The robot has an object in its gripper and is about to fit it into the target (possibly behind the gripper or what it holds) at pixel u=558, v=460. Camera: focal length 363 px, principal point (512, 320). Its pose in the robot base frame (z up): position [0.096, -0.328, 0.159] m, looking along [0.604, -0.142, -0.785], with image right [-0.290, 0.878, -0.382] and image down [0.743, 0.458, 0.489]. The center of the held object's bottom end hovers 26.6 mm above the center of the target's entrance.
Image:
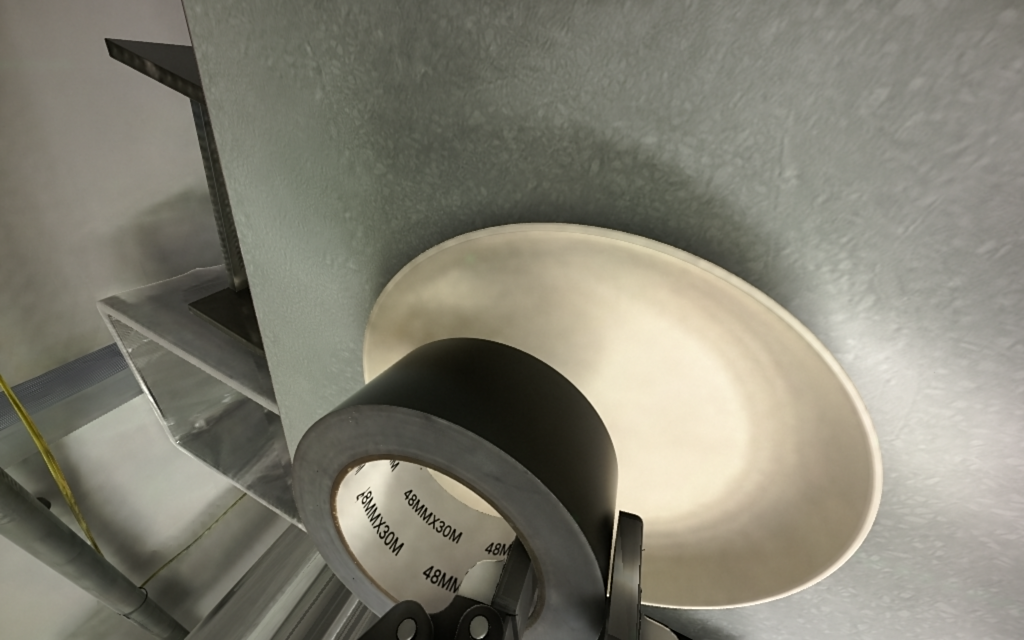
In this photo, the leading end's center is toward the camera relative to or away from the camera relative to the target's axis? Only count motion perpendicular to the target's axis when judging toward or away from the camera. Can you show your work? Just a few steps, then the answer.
Leading end at (486, 453), target at (558, 460)
Gap along the axis ≈ 26.6 mm
Pushed straight in, it lands at (509, 413)
Its miss has a component of 19.1 px toward the camera
Scale that way ≈ 1.23 px/mm
Offset = 19.1 / 1.23 = 15.5 mm
Final answer: toward

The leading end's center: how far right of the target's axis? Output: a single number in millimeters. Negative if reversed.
-32.9

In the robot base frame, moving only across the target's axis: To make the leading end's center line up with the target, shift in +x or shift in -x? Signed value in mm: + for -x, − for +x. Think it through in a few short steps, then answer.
Move right ≈ 32.9 mm, along [-0.07, 1.00, 0.00]
Move away from the camera ≈ 15.6 mm, along [1.00, 0.07, 0.00]
x: 32.9 × -0.07 + 15.6 × 1.0 = 13.3 mm
Final answer: -13.3

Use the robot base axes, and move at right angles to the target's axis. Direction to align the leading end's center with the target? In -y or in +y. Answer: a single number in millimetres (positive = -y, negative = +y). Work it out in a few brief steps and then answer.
Move right ≈ 32.9 mm, along [-0.07, 1.00, 0.00]
Move away from the camera ≈ 15.6 mm, along [1.00, 0.07, 0.00]
y: 32.9 × 1.0 + 15.6 × 0.07 = 34.0 mm
Final answer: -34.0

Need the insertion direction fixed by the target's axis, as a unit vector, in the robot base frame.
[0.00, 0.00, -1.00]

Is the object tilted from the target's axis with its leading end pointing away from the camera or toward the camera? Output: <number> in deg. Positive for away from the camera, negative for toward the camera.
+10

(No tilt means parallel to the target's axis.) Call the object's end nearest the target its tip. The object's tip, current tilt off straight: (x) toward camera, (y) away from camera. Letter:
y

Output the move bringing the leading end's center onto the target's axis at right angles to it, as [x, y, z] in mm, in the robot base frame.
[13.2, 34.0, 0.0]
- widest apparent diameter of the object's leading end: 259 px
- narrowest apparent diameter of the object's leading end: 187 px
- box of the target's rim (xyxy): [367, 231, 872, 606]
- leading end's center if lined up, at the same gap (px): (542, 505)
